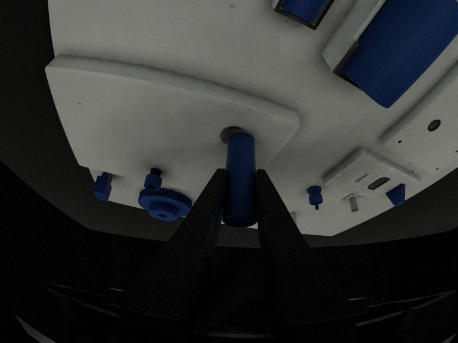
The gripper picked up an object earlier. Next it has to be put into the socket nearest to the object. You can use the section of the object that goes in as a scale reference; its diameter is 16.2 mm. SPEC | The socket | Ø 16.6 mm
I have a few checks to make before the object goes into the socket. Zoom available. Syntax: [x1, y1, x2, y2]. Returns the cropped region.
[160, 100, 330, 270]
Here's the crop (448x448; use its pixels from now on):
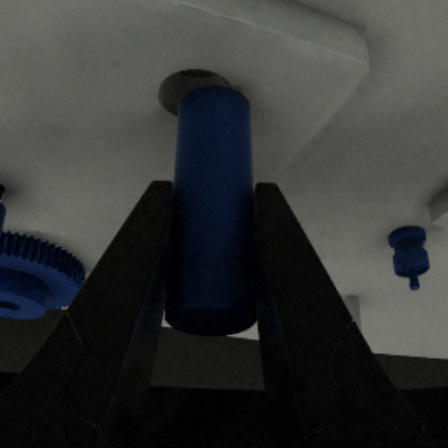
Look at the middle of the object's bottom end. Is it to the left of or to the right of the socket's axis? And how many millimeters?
Right, 4.1 mm
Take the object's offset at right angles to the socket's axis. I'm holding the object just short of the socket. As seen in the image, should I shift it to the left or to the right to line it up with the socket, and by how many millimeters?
To the left, 4.1 mm
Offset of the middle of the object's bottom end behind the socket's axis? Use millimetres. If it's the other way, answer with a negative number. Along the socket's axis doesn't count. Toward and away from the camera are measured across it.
2.1
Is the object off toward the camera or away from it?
away
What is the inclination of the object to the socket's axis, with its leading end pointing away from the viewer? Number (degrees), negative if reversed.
1
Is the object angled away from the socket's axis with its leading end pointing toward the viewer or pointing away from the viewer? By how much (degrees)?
Away, 1°
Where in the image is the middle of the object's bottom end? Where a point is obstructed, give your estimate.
(214, 108)
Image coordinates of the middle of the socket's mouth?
(196, 96)
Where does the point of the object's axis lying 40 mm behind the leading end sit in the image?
(212, 273)
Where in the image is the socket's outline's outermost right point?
(234, 97)
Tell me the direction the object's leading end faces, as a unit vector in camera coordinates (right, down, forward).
[0.04, -0.83, 0.55]
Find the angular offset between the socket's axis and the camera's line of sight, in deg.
48°
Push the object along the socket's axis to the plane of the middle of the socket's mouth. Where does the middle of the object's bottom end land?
(214, 102)
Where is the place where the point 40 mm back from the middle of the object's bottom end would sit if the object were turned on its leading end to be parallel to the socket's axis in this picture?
(210, 275)
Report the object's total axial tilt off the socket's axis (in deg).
1°
